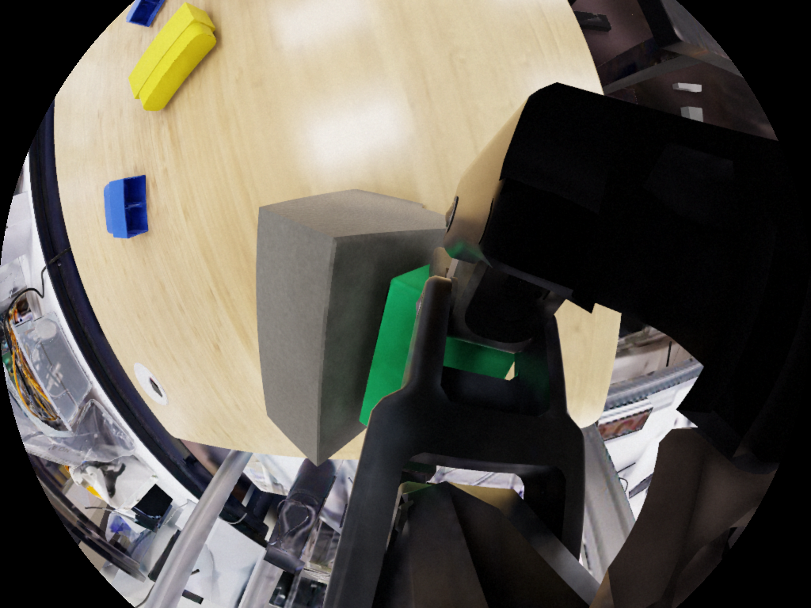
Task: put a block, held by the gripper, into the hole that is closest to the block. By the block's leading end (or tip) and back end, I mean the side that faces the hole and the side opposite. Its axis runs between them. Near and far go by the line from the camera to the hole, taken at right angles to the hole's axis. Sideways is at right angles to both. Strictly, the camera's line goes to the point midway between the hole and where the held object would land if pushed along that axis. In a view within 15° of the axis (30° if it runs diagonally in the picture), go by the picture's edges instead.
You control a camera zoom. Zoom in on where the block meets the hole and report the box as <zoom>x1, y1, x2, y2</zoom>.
<zoom>220, 170, 530, 480</zoom>
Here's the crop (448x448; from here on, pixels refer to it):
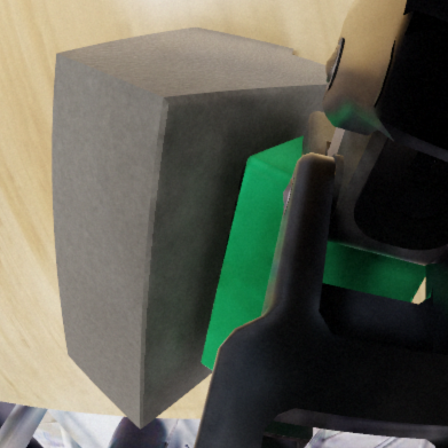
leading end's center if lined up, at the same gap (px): (268, 264)
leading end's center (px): (253, 254)
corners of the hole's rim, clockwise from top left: (243, 165), (317, 141), (266, 311), (202, 362)
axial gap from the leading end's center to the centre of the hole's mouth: 4.1 mm
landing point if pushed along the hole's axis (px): (241, 247)
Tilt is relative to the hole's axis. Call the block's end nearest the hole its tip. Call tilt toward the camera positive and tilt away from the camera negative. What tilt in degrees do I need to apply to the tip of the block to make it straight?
-4°
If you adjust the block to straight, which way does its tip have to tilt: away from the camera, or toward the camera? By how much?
Away from the camera, 4 degrees
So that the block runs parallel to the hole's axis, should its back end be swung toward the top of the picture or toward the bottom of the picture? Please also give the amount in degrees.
down, 2°
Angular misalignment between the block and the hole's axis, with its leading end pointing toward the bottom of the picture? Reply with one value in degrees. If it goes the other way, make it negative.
+2
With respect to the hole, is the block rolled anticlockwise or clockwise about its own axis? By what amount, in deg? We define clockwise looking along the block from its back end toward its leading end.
0°
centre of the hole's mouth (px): (257, 257)
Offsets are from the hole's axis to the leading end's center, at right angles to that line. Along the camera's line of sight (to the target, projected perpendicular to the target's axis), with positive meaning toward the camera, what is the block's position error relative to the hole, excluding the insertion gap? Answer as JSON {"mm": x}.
{"mm": 13.7}
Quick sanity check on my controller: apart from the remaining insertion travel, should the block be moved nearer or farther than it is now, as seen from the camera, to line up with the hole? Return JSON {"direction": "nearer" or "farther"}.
{"direction": "farther"}
